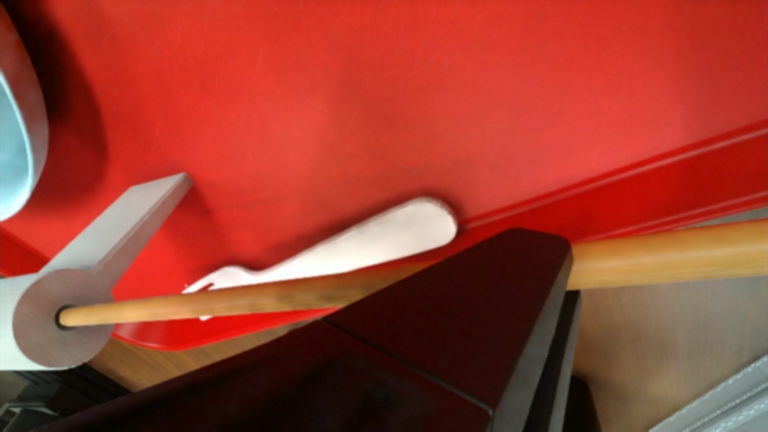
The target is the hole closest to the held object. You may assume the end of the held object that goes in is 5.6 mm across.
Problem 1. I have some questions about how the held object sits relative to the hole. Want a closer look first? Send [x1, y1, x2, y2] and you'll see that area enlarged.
[20, 240, 140, 360]
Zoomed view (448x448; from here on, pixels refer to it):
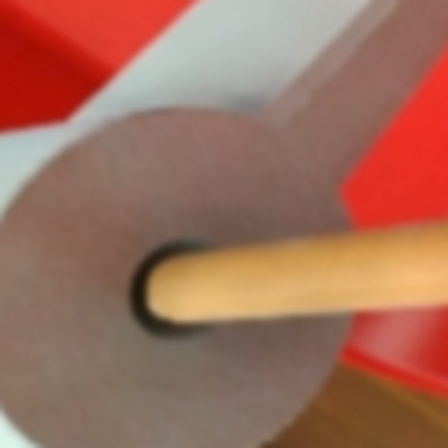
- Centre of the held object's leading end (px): (175, 288)
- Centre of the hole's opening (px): (184, 289)
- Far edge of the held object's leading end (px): (210, 285)
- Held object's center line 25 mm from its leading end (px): (386, 267)
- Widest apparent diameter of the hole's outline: 113 px
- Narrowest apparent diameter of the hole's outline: 98 px
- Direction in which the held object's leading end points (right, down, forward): [-0.90, 0.16, 0.41]
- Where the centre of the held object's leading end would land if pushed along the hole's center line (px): (157, 290)
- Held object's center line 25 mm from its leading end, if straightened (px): (383, 269)
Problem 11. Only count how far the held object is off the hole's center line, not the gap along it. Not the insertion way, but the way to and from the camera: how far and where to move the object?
2.0 mm farther from the camera
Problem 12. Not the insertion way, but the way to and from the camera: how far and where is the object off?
2.0 mm too close to the camera
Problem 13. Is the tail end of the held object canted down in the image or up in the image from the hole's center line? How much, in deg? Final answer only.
Up, 0.4°
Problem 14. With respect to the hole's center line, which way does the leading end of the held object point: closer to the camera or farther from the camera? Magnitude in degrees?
Closer, 0.5°
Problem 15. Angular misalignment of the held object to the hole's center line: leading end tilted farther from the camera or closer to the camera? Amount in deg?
Closer, 0.5°
